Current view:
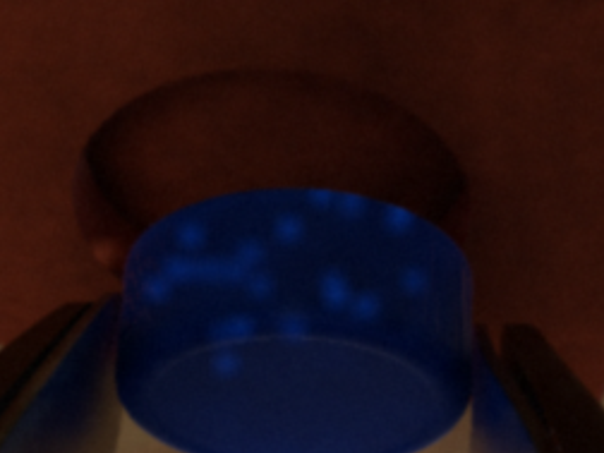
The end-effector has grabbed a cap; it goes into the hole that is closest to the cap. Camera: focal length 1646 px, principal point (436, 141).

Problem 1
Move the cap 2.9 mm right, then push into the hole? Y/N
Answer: No. That move goes the wrong way. Tilt the cap's rear end 9 deg closer to the camera, pivoting on its leading end. Shift the cap 2.9 mm left. Then slide it straight in.
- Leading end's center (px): (299, 283)
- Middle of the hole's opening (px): (272, 212)
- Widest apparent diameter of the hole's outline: 400 px
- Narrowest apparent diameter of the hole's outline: 264 px
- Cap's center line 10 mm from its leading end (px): (294, 385)
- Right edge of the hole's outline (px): (469, 226)
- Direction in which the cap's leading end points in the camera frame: [-0.01, -0.81, 0.58]
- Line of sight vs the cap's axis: 60 deg
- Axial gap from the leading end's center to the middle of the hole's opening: 8.3 mm
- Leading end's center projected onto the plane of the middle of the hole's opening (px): (304, 212)
